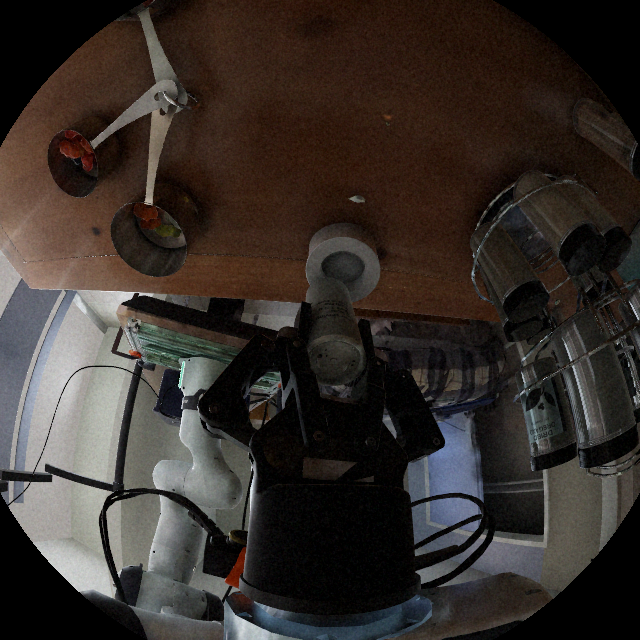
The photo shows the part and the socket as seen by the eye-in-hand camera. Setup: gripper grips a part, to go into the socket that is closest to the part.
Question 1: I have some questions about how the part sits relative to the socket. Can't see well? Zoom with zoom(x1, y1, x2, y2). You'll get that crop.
zoom(250, 210, 450, 410)
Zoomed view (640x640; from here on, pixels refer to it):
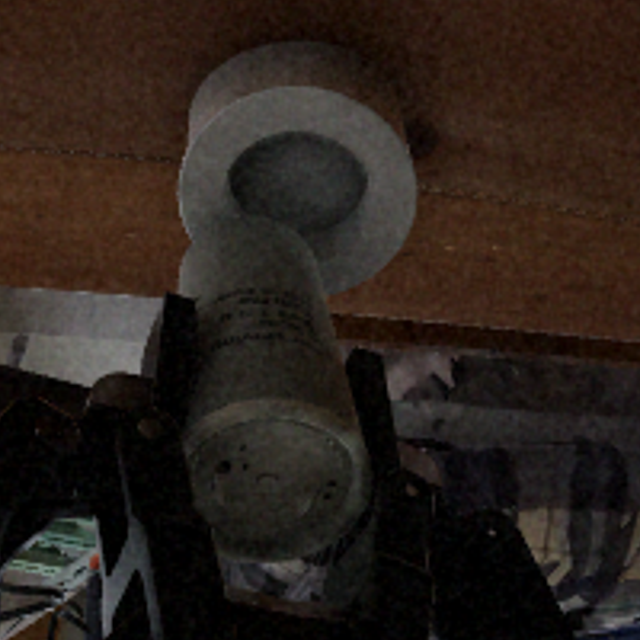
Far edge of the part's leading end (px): [245, 337]

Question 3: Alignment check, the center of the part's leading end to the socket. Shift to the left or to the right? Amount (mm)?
Right, 13 mm

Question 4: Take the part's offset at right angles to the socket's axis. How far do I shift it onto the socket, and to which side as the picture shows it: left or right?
13 mm to the right

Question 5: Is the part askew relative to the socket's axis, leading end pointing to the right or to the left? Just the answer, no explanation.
Left

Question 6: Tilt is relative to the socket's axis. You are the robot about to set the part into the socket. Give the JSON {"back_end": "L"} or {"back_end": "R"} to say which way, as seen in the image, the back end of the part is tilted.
{"back_end": "R"}
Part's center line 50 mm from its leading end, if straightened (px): [235, 387]
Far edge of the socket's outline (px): [291, 264]
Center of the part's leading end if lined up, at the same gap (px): [297, 208]
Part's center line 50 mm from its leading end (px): [258, 368]

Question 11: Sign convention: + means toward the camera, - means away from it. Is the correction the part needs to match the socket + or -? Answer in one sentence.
The correction is +.

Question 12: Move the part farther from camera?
No

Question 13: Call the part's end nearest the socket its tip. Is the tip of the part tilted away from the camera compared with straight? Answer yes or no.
yes

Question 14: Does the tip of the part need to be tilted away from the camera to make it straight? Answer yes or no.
no
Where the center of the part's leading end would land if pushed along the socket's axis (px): [249, 269]
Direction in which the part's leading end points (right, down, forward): [-0.02, -0.52, 0.85]
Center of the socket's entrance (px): [297, 200]
